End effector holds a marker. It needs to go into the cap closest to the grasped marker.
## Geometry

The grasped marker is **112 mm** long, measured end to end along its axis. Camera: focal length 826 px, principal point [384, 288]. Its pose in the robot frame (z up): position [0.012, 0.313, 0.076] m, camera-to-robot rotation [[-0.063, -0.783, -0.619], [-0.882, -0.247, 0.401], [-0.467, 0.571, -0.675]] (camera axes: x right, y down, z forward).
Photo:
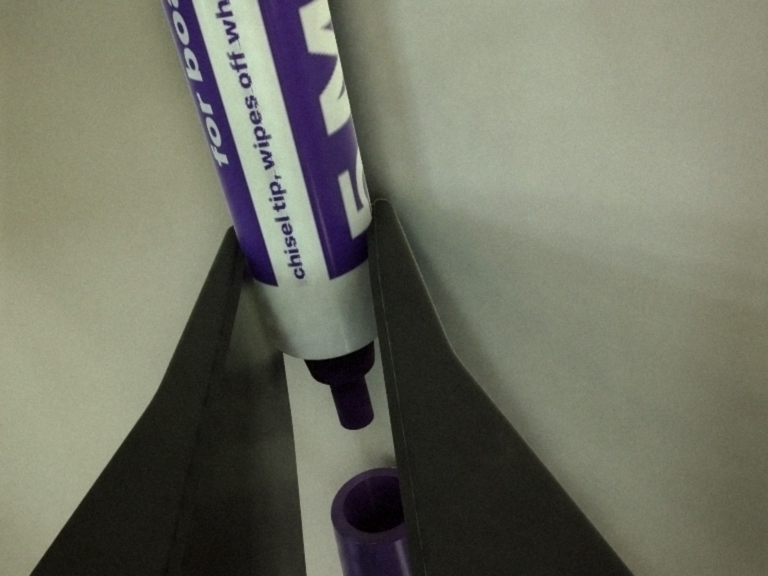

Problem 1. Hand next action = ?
It's lined up and straight, so push it straight in.
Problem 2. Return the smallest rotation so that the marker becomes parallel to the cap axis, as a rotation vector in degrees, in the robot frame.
[0, -1, 0]
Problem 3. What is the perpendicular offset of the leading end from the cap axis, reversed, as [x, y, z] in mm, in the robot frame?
[0.0, 0.1, 0.1]
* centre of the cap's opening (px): [378, 503]
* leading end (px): [359, 427]
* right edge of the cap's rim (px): [413, 493]
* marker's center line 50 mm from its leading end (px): [271, 97]
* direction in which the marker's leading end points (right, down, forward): [0.18, 0.82, 0.54]
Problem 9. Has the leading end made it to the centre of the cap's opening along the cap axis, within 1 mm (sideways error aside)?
no
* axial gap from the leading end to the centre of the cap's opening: 16 mm
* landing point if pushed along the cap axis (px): [379, 502]
